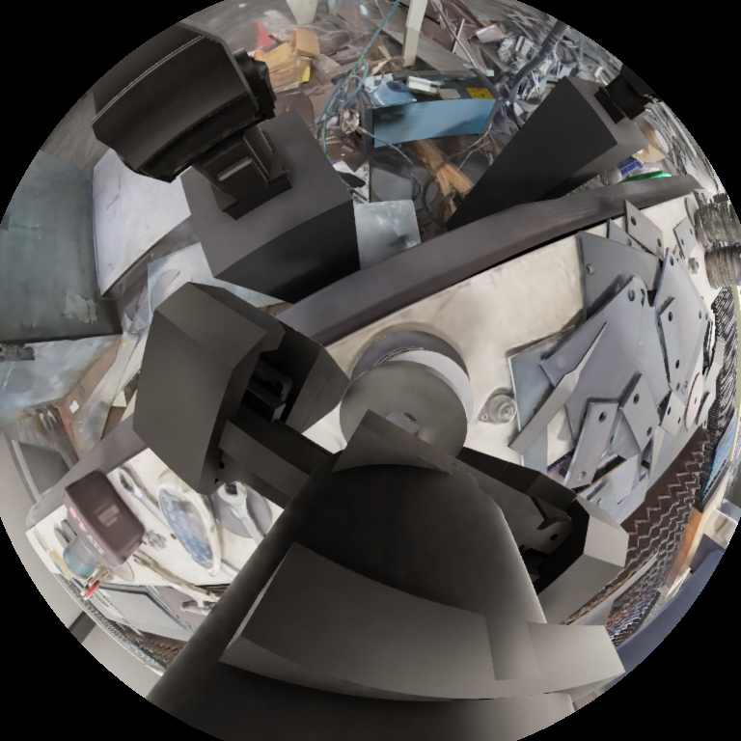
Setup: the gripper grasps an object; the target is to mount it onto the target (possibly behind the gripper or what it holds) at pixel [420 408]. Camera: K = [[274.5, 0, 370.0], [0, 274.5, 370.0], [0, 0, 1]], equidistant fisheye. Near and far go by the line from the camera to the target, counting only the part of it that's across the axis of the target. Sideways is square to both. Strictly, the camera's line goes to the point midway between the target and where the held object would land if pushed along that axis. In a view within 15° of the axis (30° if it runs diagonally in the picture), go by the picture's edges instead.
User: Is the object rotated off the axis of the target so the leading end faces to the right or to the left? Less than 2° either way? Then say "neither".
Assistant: right
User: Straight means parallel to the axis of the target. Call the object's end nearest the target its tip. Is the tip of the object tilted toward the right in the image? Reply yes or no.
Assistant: yes
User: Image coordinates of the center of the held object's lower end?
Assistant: (403, 420)
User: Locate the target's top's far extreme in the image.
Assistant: (443, 453)
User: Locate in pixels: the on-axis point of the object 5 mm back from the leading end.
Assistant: (401, 425)
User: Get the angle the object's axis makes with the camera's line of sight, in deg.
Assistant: 31
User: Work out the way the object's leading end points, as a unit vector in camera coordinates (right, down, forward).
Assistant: [0.27, -0.33, 0.90]
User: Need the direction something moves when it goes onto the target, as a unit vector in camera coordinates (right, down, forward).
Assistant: [-0.01, -0.14, 0.99]
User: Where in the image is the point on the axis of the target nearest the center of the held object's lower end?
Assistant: (425, 415)
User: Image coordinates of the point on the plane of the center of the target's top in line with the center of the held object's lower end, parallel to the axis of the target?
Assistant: (400, 412)
